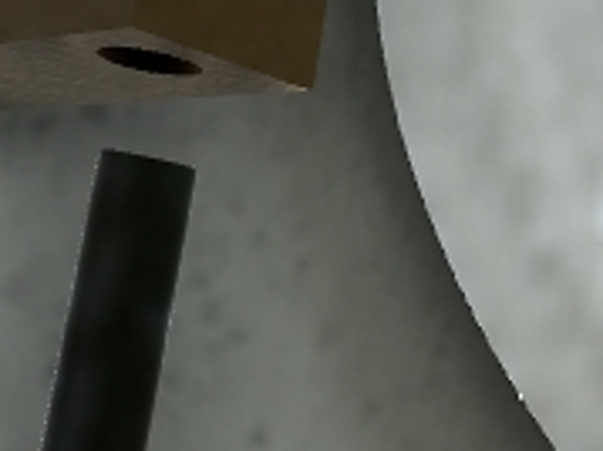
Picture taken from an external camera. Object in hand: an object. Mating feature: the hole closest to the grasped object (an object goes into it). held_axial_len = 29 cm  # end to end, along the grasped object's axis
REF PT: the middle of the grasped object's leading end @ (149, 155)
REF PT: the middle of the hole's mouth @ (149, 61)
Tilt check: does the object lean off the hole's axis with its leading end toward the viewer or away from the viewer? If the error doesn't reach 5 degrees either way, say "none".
toward
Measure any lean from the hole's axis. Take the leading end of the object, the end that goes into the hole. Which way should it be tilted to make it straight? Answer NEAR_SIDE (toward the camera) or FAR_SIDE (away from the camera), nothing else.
FAR_SIDE
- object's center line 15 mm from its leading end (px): (118, 310)
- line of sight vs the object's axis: 90 degrees
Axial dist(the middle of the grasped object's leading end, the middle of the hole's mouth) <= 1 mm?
no
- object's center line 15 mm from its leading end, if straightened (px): (118, 311)
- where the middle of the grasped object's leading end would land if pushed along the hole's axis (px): (168, 62)
